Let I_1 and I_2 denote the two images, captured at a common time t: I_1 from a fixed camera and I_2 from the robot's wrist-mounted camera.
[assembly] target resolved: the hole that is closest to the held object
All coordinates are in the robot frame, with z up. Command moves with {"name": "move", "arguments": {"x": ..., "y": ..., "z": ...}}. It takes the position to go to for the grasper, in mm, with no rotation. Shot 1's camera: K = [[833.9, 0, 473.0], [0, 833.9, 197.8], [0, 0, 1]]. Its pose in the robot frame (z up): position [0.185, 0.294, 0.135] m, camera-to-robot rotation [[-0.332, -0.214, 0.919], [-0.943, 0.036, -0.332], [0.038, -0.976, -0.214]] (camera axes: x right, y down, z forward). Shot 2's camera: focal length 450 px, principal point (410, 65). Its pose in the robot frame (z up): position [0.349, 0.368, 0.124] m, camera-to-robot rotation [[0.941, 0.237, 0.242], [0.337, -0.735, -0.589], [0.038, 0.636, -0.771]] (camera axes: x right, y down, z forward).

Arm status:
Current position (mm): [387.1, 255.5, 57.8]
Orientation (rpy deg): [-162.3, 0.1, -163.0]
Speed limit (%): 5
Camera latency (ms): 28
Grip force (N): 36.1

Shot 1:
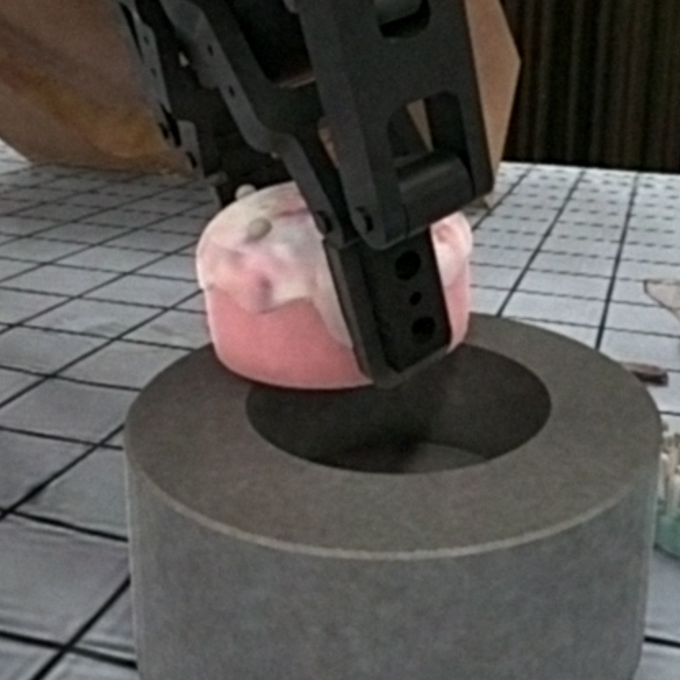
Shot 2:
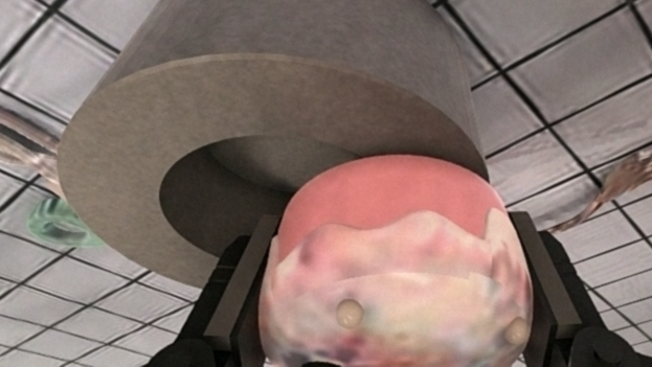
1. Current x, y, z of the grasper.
[387.1, 255.5, 57.8]
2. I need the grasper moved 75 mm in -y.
{"name": "move", "arguments": {"x": 387.1, "y": 180.5, "z": 57.8}}
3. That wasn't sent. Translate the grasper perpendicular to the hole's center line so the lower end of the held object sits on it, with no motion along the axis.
{"name": "move", "arguments": {"x": 356.6, "y": 248.3, "z": 57.8}}
